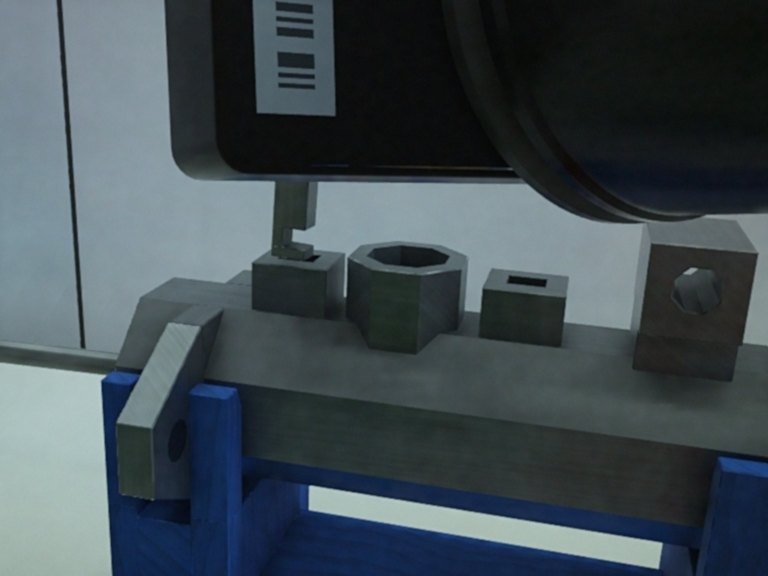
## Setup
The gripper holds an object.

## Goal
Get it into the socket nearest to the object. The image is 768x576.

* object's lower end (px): (292, 255)
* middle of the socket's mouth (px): (299, 257)
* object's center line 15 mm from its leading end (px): (296, 189)
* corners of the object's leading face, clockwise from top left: (270, 255), (281, 250), (313, 255), (303, 261)
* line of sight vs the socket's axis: 74°
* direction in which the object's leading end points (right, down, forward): [-0.09, 0.95, 0.29]
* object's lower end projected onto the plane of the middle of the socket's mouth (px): (292, 267)
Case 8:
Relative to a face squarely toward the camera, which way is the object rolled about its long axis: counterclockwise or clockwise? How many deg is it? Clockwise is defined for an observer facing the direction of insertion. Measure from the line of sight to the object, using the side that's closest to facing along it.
clockwise, 23°
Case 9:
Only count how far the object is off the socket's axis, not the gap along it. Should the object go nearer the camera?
No
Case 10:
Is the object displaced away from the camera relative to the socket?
No
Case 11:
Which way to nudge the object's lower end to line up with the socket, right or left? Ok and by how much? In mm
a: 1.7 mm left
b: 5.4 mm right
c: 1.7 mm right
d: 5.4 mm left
c
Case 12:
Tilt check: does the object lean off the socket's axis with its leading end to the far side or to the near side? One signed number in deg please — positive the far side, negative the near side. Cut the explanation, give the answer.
0
